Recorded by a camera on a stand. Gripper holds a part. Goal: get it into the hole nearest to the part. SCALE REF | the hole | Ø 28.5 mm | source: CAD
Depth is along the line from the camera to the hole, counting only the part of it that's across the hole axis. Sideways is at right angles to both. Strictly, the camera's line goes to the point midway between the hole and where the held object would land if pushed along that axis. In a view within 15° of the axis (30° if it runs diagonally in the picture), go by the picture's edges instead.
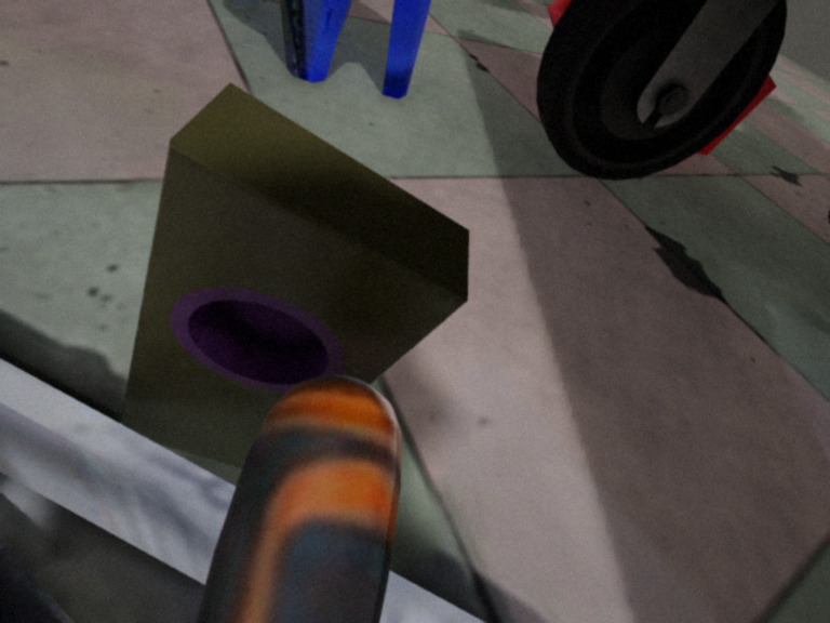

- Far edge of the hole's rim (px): (254, 380)
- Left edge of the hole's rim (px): (187, 326)
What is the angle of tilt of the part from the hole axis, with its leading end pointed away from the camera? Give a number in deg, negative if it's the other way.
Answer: -4
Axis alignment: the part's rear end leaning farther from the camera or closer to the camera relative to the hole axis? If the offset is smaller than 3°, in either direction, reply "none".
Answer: Farther
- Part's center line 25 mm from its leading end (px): (314, 519)
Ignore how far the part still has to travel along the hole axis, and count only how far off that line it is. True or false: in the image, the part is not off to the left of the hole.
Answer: True
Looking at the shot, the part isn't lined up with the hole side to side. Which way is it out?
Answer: Right
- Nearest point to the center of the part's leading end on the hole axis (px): (252, 365)
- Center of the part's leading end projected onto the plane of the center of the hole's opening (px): (349, 369)
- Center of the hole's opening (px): (259, 347)
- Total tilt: 4°
